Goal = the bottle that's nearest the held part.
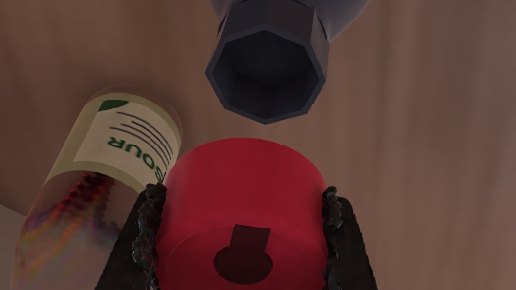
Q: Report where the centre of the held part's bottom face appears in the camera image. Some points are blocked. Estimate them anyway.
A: (245, 198)
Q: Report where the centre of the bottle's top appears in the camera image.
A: (264, 77)
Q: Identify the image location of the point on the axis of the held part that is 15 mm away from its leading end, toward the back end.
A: (241, 259)
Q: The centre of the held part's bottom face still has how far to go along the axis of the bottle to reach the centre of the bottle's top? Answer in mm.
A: 30.7 mm
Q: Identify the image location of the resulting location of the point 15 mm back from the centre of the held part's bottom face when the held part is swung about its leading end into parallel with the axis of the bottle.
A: (234, 257)
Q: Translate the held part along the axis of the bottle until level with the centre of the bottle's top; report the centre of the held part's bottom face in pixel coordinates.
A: (264, 103)
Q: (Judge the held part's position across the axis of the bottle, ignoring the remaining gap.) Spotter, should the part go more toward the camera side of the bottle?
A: Yes
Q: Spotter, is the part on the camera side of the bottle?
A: No
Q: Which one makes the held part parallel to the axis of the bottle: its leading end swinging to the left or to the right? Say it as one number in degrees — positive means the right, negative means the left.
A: 5
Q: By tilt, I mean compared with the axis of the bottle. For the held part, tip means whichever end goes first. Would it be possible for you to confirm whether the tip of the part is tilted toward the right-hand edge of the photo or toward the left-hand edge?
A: It is tilted toward the left-hand edge.
